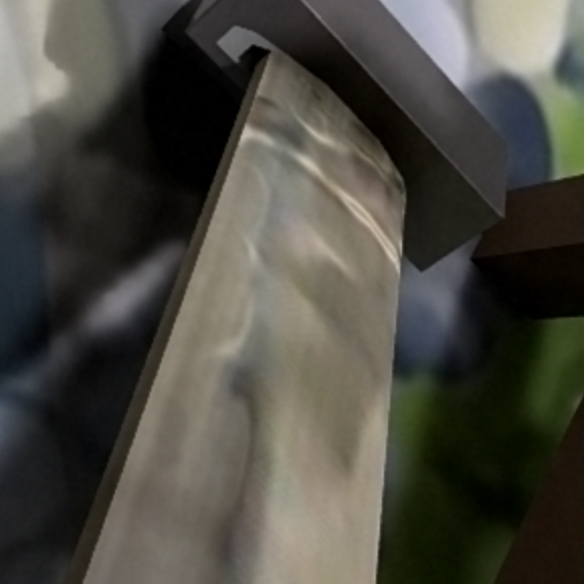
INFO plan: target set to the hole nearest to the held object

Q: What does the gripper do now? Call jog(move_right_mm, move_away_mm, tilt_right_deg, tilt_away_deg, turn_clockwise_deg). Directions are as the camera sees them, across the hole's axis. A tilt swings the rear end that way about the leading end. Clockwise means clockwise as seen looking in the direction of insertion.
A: jog(-4.3, 0.3, -2, 5, 0)
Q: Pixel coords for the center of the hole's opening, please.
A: (321, 119)
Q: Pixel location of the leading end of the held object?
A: (339, 124)
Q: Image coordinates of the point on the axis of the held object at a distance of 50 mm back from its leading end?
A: (319, 223)
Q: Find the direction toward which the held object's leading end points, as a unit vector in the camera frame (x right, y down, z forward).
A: [0.14, -0.58, 0.80]
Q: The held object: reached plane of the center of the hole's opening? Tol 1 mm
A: yes
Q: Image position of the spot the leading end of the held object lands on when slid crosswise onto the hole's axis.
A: (321, 120)
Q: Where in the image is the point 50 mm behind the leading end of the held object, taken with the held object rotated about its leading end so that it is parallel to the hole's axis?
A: (304, 238)
